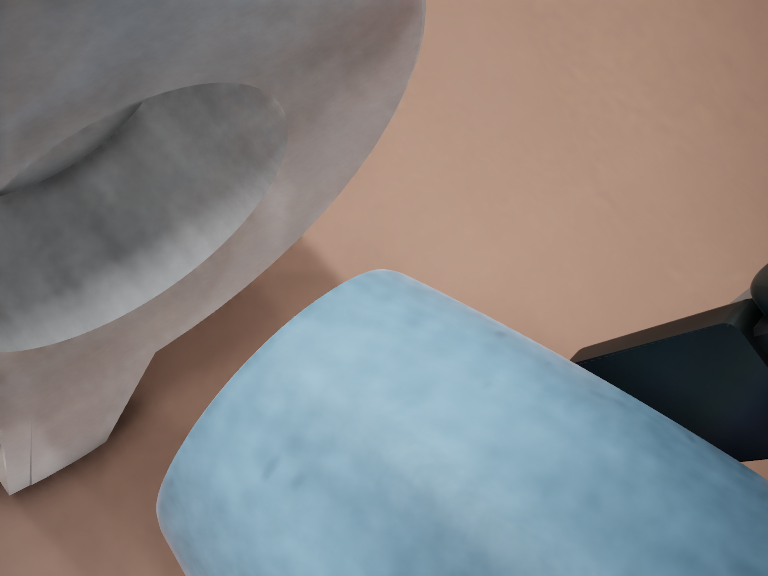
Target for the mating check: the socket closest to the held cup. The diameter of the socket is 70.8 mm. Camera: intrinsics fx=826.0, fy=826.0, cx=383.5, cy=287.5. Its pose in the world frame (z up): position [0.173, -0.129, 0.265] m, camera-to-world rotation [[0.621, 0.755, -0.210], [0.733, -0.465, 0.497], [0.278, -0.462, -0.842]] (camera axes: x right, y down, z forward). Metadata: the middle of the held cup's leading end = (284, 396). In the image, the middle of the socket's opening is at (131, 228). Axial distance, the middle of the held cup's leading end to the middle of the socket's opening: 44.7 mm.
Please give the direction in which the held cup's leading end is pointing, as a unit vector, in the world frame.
[-0.98, -0.11, -0.15]
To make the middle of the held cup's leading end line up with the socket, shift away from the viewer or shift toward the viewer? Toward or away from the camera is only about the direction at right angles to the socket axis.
Away
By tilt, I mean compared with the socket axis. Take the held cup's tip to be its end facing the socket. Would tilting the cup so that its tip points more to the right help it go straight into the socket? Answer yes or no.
yes
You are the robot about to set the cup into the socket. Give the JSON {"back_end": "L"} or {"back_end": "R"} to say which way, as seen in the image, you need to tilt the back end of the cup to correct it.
{"back_end": "L"}
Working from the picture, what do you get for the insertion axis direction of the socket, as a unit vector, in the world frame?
[-1.00, 0.00, 0.00]
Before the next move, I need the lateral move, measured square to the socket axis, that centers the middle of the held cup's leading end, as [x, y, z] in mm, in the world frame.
[0.0, 1.1, -13.6]
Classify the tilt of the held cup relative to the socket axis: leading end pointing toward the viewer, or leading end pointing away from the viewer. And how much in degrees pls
Away, 6°
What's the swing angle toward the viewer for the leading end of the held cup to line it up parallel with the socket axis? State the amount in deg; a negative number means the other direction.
6
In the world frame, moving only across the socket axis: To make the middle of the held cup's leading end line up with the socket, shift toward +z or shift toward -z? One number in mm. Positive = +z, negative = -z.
-13.6
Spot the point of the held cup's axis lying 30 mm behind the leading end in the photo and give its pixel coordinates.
(427, 529)
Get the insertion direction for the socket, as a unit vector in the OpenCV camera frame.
[-0.62, -0.75, 0.21]
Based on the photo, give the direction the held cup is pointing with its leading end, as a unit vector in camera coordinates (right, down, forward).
[-0.74, -0.62, 0.27]
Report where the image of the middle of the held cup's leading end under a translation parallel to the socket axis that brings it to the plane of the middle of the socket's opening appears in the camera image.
(127, 189)
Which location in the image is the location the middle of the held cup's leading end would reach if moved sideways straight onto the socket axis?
(276, 420)
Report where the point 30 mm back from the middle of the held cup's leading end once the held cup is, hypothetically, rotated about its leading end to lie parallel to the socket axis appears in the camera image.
(404, 553)
